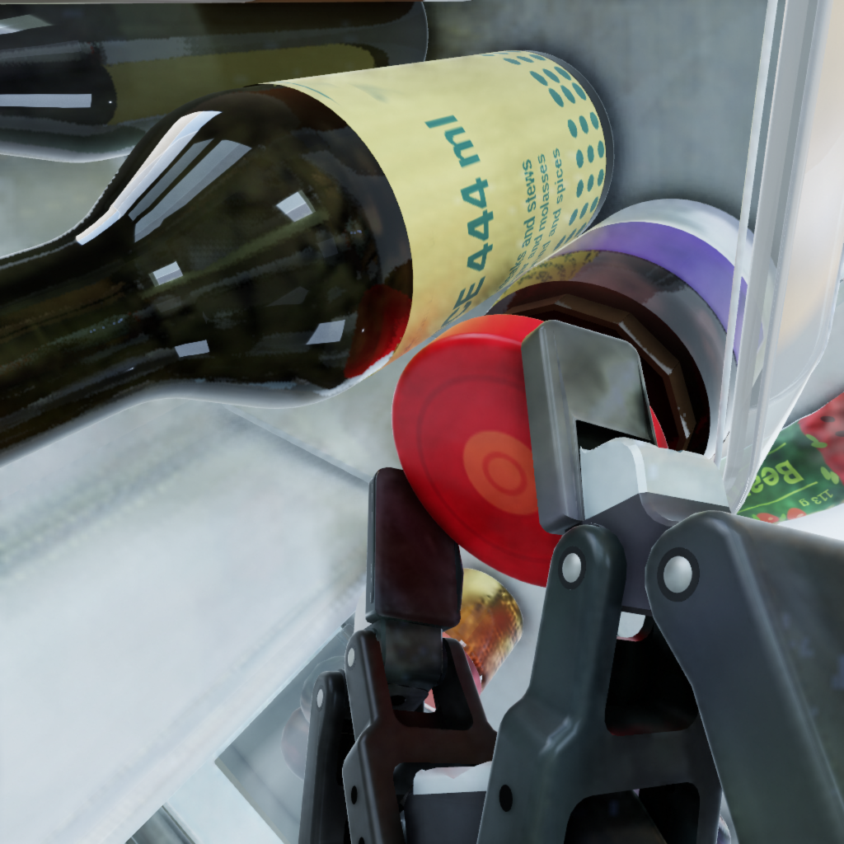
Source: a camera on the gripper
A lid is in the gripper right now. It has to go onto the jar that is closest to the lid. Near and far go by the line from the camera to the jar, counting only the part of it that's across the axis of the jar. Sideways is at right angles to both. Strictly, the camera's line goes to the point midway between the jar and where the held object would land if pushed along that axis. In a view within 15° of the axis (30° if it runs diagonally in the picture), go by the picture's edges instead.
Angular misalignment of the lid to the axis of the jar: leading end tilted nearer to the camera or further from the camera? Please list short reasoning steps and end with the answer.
If it were straight, the lid would be seen about 41° from end-on
It's seen about 45° from end-on
Its rear end leans 45 - 41 = 4° further from the camera, so its leading end points nearer to the camera
So: nearer
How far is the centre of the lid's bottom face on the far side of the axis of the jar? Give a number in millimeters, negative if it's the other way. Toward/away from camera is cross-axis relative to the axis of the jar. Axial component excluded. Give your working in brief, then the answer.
Leading end at (529, 447), jar at (561, 420)
Gap along the axis ≈ 15.4 mm
Pushed straight on, it lands at (559, 417)
Its miss has a component of 0.2 px nearer to the camera
Scale that way ≈ 3.35 px/mm
Offset = 0.2 / 3.35 = 0.1 mm
So: -0.1
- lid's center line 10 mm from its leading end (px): (506, 471)
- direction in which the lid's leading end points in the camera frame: [0.59, -0.48, 0.65]
